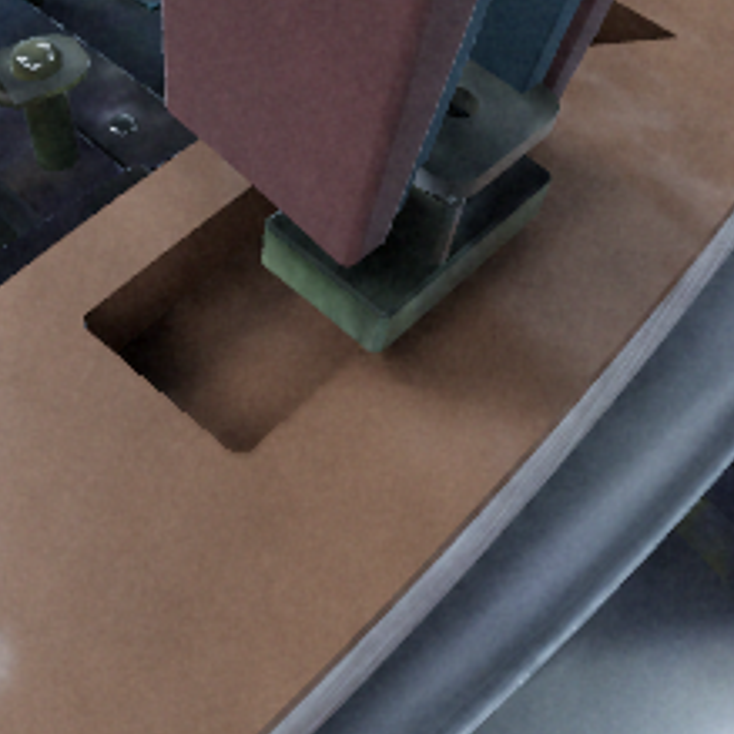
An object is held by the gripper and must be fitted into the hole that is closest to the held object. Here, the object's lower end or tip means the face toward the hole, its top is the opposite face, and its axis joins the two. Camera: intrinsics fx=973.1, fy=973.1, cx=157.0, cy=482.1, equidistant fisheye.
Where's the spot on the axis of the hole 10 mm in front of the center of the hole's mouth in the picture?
(282,200)
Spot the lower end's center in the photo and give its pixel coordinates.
(407,232)
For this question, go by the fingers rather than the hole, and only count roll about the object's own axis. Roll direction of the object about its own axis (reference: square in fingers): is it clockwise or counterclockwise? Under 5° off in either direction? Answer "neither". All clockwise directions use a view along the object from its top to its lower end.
neither
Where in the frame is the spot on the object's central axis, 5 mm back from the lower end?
(417,193)
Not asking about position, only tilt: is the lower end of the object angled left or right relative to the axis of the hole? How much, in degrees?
left, 3°
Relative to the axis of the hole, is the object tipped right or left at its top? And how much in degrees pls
right, 3°
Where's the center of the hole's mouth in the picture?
(279,281)
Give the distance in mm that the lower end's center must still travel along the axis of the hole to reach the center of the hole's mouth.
2.4 mm
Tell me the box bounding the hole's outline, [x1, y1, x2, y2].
[76, 142, 470, 459]
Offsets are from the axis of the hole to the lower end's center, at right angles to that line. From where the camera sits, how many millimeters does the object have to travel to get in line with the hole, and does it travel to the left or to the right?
10.3 mm, to the left
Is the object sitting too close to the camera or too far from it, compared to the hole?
Too far
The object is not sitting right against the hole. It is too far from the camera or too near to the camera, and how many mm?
Too far from the camera, by 5.1 mm.
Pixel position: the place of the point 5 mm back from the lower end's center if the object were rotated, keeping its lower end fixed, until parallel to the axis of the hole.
(414,192)
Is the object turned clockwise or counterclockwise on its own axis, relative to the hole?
clockwise
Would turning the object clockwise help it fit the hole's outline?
No.
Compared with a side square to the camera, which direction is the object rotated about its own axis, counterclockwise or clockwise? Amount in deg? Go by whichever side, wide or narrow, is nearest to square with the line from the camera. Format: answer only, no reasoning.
clockwise, 29°
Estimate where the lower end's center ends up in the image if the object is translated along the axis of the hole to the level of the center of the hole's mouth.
(403,251)
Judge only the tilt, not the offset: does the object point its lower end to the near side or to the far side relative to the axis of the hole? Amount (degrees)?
far side, 1°
